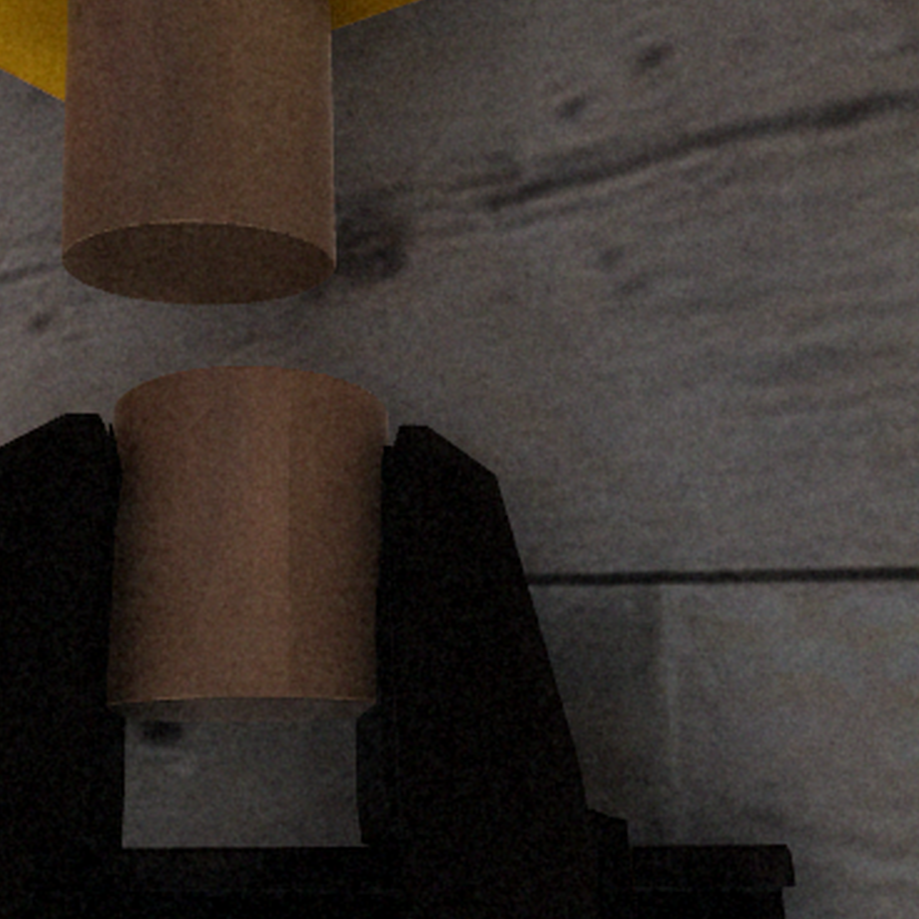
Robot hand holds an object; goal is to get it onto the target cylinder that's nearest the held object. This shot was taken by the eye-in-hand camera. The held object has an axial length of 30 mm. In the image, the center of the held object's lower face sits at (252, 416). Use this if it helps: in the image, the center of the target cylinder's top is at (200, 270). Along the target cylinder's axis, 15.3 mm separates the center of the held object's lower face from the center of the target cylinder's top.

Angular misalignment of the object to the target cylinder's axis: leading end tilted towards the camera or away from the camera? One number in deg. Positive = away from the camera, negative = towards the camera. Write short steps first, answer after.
If it were straight, the object would be seen about 80° from end-on
It's seen about 70° from end-on
Its rear end leans 80 - 70 = 10° towards the camera, so its leading end points away from the camera
So: 10
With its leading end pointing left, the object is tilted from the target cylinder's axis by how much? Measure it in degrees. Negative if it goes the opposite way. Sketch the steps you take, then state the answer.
Leading end at (252, 416)
30 mm back along its center line: (247, 708)
If it were straight, that would be at (251, 708)
The difference has a component of 4.9 px left
At about 10.14 px/mm, that's 4.9 / 10.14 = 0.5 mm
Its rear end leans asin(0.5 / 30) = 1° that way, so its leading end points right
So: -1
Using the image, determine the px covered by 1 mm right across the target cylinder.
9.6
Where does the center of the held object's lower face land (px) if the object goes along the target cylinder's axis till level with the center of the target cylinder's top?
(252, 277)
